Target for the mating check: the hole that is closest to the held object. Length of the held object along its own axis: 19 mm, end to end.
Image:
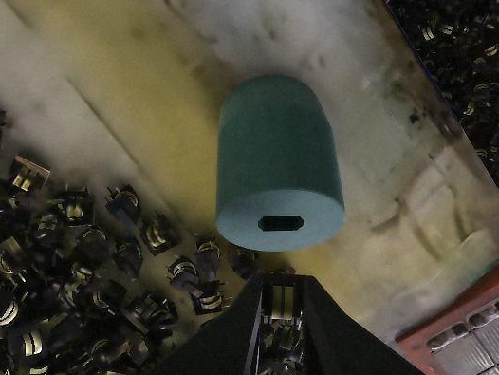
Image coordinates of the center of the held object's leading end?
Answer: (283, 275)
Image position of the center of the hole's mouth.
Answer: (280, 223)
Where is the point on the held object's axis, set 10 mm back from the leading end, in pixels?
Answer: (282, 306)
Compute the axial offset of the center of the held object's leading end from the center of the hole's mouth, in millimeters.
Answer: 16
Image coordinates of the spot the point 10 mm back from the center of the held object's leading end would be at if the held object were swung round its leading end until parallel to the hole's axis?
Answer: (284, 305)
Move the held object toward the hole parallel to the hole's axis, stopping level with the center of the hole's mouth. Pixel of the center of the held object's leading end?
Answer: (280, 230)
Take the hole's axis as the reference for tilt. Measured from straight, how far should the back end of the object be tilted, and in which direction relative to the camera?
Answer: 4°, toward the camera
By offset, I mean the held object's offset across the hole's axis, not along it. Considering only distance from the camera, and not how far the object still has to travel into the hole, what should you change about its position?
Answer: Move it closer to the camera
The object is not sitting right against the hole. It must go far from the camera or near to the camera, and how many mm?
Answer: Near to the camera, by 5 mm.
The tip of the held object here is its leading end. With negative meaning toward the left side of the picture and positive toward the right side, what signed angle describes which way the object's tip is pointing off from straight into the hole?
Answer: +5°
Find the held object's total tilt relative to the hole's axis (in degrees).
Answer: 7
